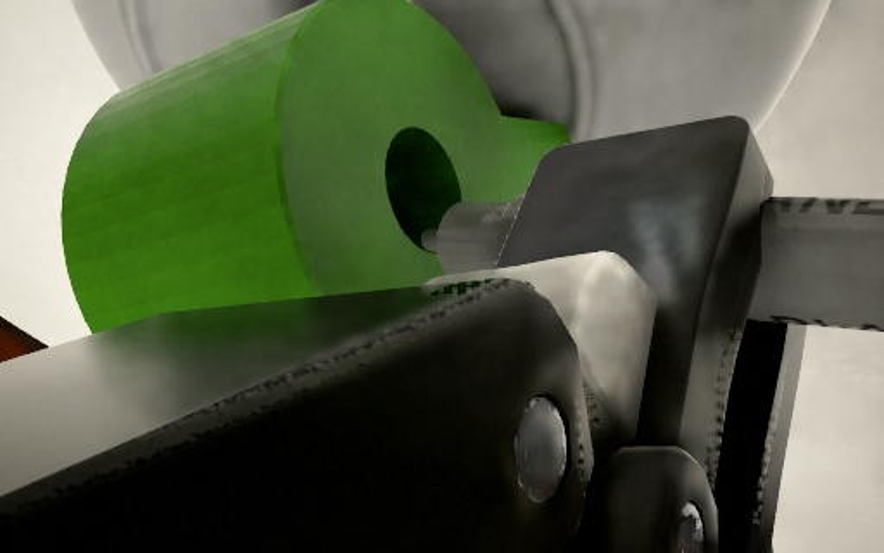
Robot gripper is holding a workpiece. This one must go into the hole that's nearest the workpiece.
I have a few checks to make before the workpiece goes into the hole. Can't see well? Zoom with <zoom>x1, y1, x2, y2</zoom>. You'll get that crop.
<zoom>250, 20, 670, 440</zoom>
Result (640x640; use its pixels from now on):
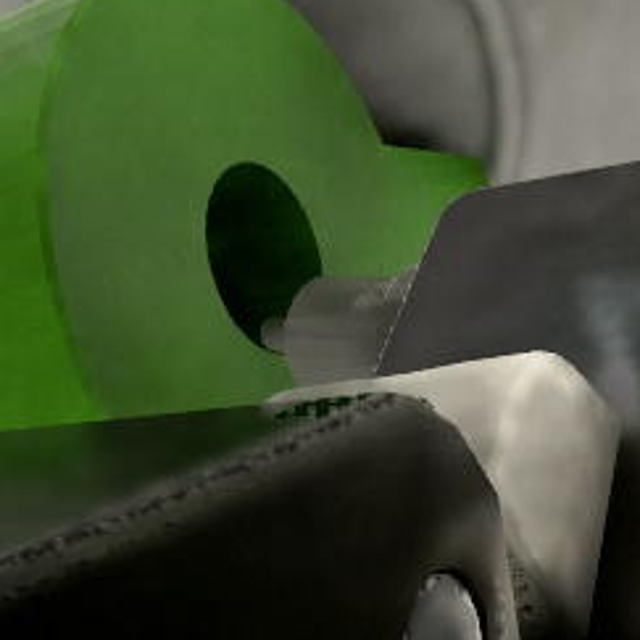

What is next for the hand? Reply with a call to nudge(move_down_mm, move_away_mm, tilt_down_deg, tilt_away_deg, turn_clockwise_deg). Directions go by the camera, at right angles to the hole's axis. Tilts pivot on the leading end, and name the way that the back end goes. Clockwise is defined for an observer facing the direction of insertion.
nudge(-6.1, 8.0, -11, 11, 0)
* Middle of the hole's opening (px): [267, 258]
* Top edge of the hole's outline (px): [242, 161]
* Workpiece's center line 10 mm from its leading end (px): [358, 338]
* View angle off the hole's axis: 56°
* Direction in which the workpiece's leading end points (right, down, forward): [-0.73, -0.07, 0.68]
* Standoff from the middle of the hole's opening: 3.3 mm
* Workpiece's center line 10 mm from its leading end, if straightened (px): [367, 309]
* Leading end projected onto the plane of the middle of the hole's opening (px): [233, 341]
